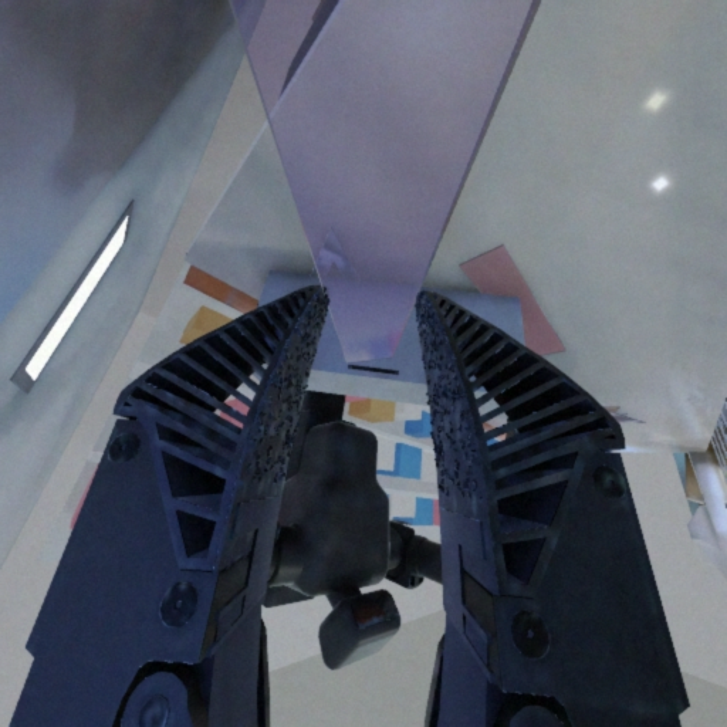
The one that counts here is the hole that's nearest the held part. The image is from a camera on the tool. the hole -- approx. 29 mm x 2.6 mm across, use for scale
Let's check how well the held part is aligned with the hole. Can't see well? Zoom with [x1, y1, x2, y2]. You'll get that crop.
[240, 190, 480, 430]
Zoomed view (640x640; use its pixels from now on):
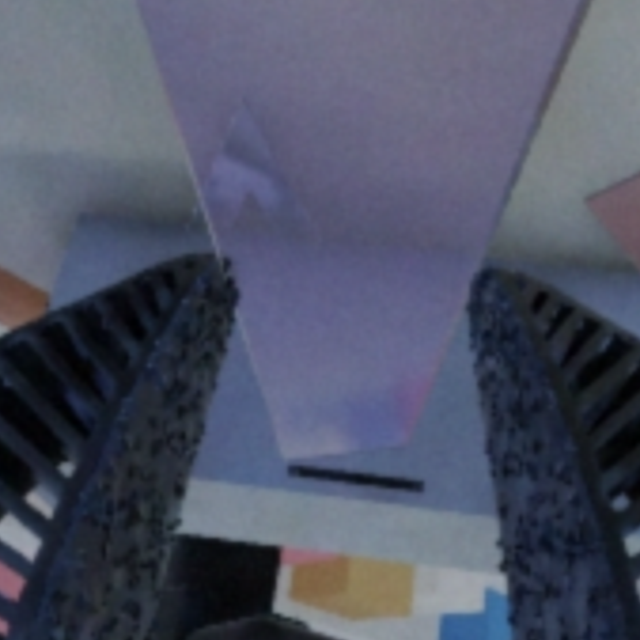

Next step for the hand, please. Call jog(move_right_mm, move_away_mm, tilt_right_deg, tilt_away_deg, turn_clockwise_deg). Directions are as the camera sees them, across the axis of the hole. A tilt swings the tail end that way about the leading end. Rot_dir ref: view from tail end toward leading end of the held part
jog(2.9, -1.5, 0, 11, 15)

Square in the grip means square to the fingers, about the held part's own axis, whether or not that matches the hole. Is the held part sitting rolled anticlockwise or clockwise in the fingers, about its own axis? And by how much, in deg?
anticlockwise, 11°
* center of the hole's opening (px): [355, 478]
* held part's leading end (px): [344, 452]
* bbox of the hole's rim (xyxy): [296, 466, 414, 490]
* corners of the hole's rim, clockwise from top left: [297, 466], [414, 480], [413, 490], [296, 475]
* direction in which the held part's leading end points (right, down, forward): [0.01, 0.21, 0.98]
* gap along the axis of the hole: 1.14 cm
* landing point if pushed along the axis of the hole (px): [343, 471]
